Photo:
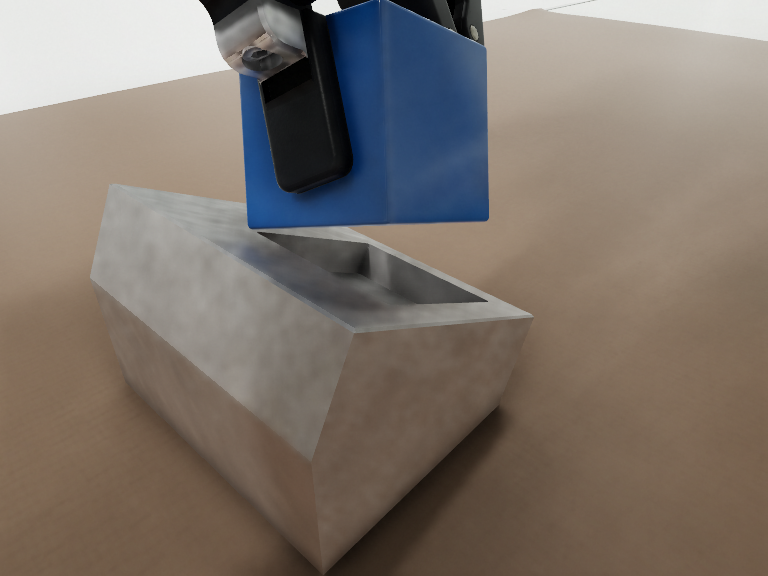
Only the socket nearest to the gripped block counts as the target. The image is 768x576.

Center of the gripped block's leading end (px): (371, 225)
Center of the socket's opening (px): (376, 267)
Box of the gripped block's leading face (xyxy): [245, 221, 491, 230]
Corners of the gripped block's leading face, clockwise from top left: (245, 230), (388, 224), (491, 221), (360, 226)
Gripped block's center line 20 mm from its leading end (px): (369, 153)
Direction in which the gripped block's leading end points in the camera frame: [0.03, 0.99, 0.10]
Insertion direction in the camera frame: [-0.31, 0.92, 0.23]
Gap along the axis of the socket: 13.1 mm
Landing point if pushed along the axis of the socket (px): (357, 269)
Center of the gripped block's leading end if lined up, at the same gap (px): (390, 227)
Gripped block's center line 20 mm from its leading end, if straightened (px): (394, 156)
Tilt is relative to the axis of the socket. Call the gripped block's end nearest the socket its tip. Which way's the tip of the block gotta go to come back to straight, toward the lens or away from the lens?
Away
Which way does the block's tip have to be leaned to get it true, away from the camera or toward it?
Away
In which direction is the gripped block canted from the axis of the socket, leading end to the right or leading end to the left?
Right
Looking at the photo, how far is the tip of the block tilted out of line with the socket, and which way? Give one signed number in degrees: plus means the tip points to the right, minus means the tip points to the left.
20°
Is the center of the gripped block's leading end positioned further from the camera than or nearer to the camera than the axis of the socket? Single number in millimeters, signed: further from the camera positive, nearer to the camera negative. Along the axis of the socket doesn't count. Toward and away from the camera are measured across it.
-10.0
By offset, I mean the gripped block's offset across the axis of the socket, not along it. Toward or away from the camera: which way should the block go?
Away from the camera
